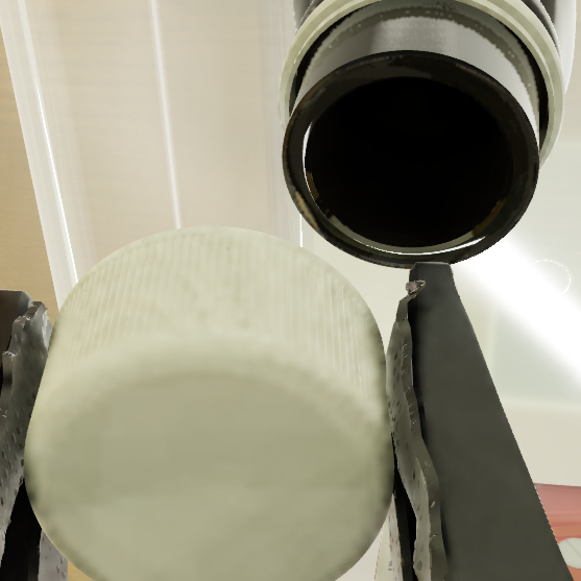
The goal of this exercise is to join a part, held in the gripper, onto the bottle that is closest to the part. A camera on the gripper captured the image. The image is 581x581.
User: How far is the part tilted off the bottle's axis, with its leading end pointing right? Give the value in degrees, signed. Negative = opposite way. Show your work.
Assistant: Leading end at (216, 370)
10 mm back along its center line: (210, 445)
If it were straight, that would be at (189, 452)
The difference has a component of 19.5 px right
At about 12.31 px/mm, that's 19.5 / 12.31 = 1.6 mm
Its back end leans asin(1.6 / 10) = 9° that way, so its leading end points left
Answer: -9
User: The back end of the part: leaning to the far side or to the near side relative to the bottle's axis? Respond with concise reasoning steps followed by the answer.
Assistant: If it were straight, the part would be seen about 44° from end-on
It's seen about 37° from end-on
Its back end leans 44 - 37 = 7° to the near side, so its leading end points to the far side
Answer: Near side
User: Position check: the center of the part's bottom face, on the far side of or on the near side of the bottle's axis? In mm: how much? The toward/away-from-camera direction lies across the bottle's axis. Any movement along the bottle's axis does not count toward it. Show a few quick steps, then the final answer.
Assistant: Leading end at (216, 370), bottle at (406, 170)
Gap along the axis ≈ 21.1 mm
Pushed straight on, it lands at (261, 234)
Its miss has a component of 96.5 px to the far side
Scale that way ≈ 8.36 px/mm
Offset = 96.5 / 8.36 = 11.5 mm
Answer: 11.5 mm to the far side
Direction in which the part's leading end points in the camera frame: [0.05, -0.54, 0.84]
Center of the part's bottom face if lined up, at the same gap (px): (382, 308)
